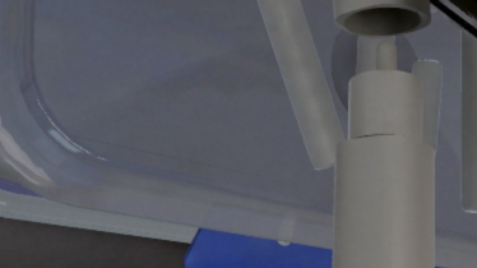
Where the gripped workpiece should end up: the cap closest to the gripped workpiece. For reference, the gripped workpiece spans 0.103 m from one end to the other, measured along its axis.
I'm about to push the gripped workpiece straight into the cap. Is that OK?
No. Tilt the gripped workpiece's back end 4 deg right and 6 deg away from the camera, pivoting on its leading end. Then push it straight in.
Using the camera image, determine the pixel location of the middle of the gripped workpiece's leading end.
(386, 41)
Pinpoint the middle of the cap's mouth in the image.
(382, 21)
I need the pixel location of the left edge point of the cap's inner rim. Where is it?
(343, 24)
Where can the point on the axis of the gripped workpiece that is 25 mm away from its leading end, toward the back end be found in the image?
(384, 215)
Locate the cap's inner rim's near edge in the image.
(382, 7)
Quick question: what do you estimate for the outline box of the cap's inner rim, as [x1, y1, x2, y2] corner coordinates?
[343, 7, 421, 35]
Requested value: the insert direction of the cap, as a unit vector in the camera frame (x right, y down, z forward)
[-0.05, -1.00, 0.06]
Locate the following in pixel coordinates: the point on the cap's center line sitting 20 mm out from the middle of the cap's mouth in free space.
(390, 162)
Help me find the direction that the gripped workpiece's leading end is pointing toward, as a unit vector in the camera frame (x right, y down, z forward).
[0.01, -0.99, 0.16]
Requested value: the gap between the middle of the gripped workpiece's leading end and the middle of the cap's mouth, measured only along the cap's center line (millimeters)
3 mm
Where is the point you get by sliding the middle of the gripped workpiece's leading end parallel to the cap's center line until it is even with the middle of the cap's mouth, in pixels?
(385, 21)
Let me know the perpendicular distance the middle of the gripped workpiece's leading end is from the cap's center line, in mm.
0 mm
